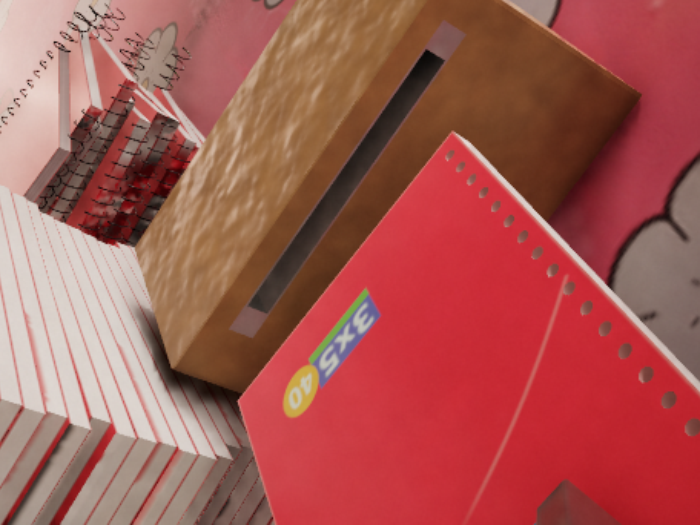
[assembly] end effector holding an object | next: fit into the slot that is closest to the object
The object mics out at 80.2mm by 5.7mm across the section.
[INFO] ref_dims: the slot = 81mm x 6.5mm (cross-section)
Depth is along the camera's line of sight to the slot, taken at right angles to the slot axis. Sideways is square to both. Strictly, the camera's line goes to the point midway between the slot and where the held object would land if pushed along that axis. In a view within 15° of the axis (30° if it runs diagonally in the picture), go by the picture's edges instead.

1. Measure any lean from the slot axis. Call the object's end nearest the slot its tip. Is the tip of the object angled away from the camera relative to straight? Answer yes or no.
yes

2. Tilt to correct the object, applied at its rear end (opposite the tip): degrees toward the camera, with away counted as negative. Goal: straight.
-4.6°

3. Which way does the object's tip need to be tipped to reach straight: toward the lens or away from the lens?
Toward the lens, by 4.6°.

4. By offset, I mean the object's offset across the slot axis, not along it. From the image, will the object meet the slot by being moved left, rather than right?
No

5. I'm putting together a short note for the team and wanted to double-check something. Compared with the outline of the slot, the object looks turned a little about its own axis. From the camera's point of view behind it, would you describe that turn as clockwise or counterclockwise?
Clockwise

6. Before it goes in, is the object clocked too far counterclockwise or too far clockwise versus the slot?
clockwise

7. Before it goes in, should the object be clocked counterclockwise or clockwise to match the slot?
counterclockwise
